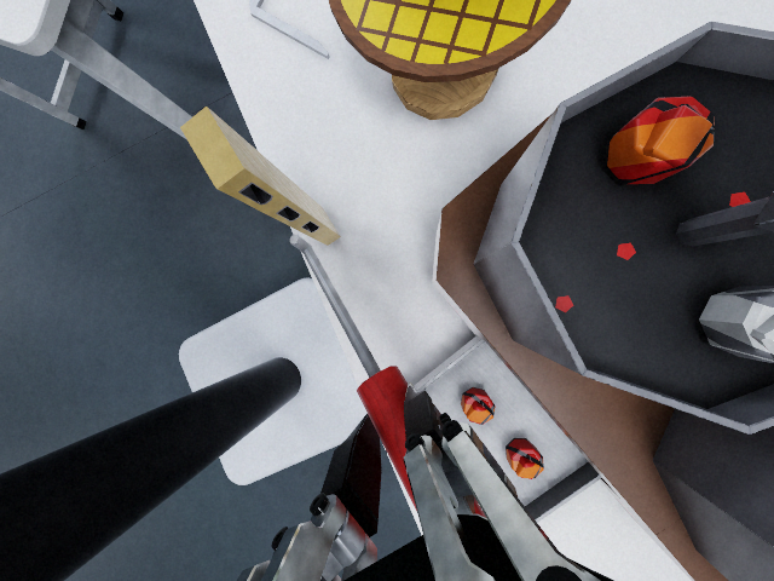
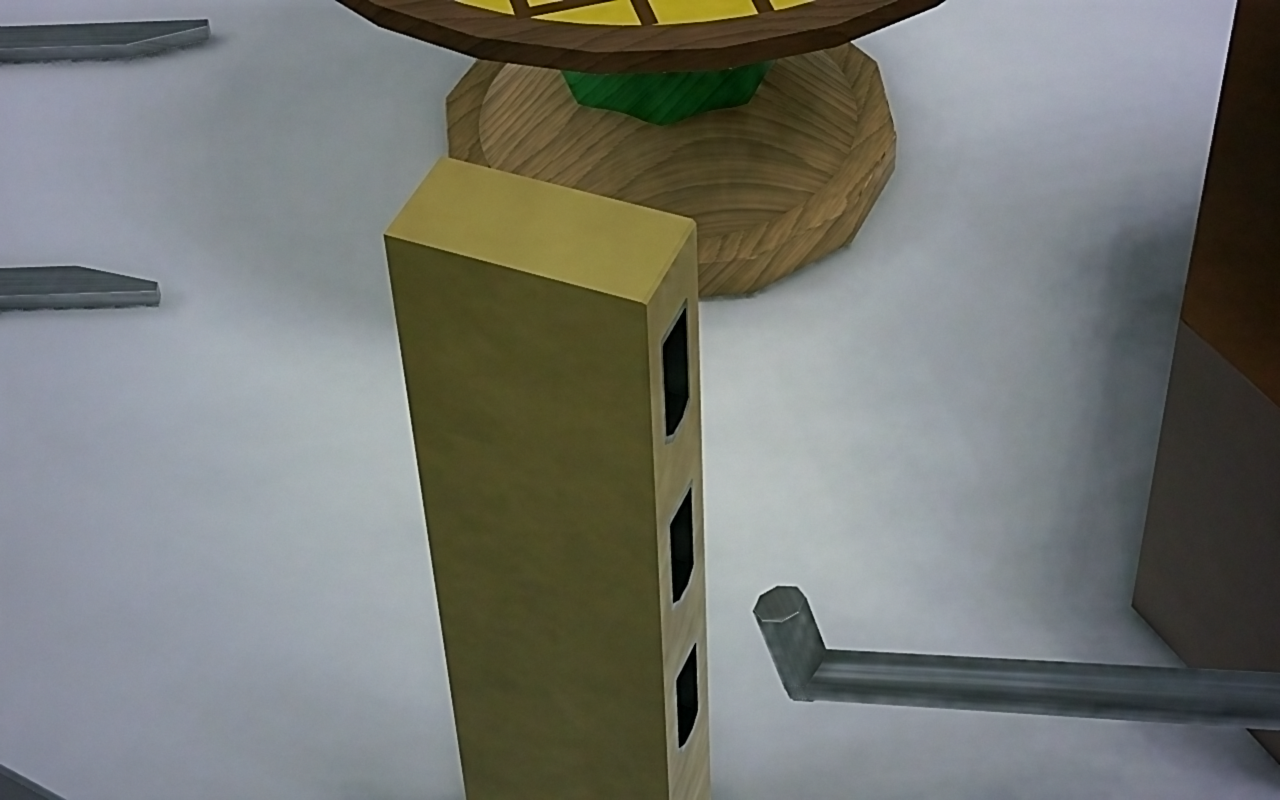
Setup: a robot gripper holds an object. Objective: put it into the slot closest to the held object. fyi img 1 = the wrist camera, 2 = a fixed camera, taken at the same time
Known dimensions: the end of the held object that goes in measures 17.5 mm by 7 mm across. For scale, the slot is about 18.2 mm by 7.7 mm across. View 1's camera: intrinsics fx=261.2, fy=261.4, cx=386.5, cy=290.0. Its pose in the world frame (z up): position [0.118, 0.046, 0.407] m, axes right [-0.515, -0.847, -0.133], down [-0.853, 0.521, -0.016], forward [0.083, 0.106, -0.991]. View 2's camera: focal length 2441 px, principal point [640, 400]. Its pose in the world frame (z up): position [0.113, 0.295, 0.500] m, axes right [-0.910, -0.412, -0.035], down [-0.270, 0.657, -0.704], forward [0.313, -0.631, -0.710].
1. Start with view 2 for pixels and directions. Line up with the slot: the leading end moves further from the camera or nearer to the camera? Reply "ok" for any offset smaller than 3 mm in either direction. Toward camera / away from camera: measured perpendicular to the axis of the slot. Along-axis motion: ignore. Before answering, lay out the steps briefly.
View 2: leading end at [773, 645], slot at [682, 549]
View 1: leading end at [300, 241], slot at [289, 214]
Let g be the gap along the axis, d the offset away from view 2's camera, and s the offset downward in view 2
s ≈ 9.1 mm
In view 2 it looks 15.7 mm out along the axis: 0.96 g + 0.27 d = 15.7
In view 1 it looks -3.5 mm across the axis (right is positive): 0.8 d - 0.6 s = -3.5
Solving: g = 15.7 mm, d = 2.4 mm
Final answer: ok
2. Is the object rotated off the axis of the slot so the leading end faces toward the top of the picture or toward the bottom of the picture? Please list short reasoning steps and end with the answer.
Leading end at [773, 645]
50 mm back along its center line: [1128, 664]
If it were straight, that would be at [1129, 754]
The difference has a component of 85.3 px toward the top of the picture
At about 7.73 px/mm, that's 85.3 / 7.73 = 11.0 mm
Its back end leans asin(11.0 / 50) = 13° that way, so its leading end points toward the bottom of the picture
Final answer: down
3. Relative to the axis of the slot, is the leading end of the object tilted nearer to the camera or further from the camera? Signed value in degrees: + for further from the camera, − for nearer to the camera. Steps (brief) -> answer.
If it were straight, the object would be seen about 77° from end-on
It's seen about 65° from end-on
Its back end leans 77 - 65 = 12° nearer to the camera, so its leading end points further from the camera
Final answer: 12
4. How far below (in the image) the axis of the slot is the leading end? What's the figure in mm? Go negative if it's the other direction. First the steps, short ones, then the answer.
Leading end at [773, 645], slot at [682, 549]
Gap along the axis ≈ 15.7 mm
Pushed straight in, it lands at [667, 613]
Its miss has a component of 65.8 px toward the bottom of the picture
Scale that way ≈ 7.21 px/mm
Offset = 65.8 / 7.21 = 9.1 mm
Final answer: 9.1
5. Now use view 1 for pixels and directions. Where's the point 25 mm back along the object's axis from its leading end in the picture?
[314, 268]
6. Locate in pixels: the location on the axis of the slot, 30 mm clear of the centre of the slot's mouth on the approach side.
[312, 252]
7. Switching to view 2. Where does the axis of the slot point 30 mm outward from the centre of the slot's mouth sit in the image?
[887, 610]
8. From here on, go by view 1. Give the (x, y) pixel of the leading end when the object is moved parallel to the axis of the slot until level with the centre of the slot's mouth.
[288, 222]
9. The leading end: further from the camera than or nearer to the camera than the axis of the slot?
further
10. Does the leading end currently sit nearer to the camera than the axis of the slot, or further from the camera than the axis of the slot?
further
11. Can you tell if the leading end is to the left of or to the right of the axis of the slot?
left
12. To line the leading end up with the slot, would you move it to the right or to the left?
right
